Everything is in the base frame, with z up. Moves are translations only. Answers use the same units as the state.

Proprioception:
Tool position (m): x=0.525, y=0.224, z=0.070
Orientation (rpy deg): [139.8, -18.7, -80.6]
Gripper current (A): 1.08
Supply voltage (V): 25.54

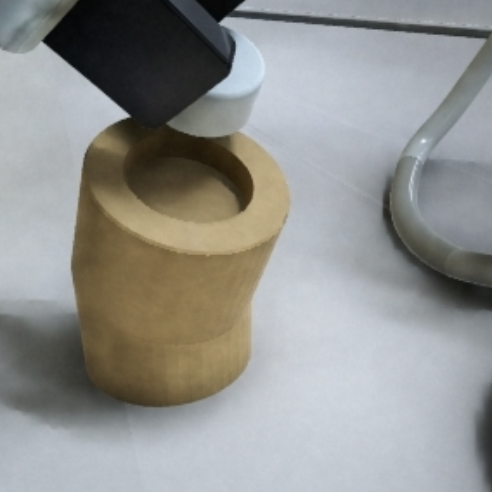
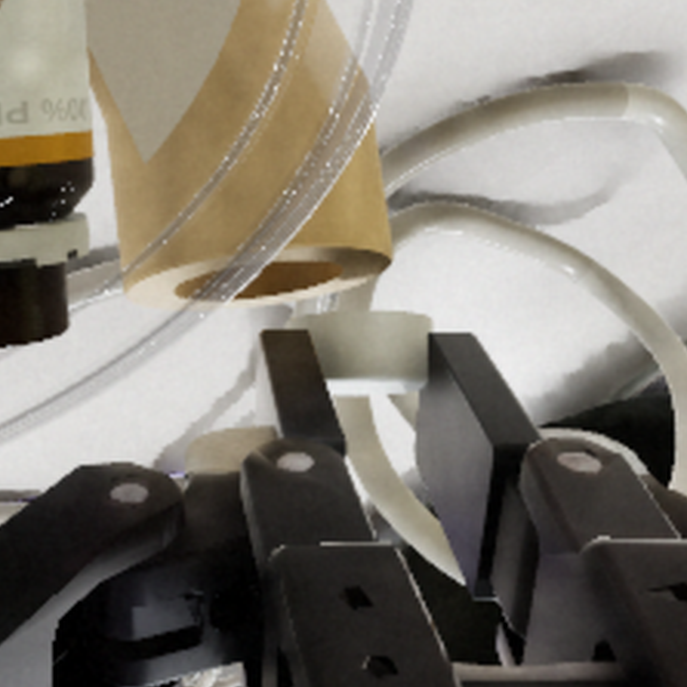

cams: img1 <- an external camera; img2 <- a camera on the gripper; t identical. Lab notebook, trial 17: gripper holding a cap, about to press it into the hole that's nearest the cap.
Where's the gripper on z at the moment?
0.070 m
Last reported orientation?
[139.8, -18.7, -80.6]
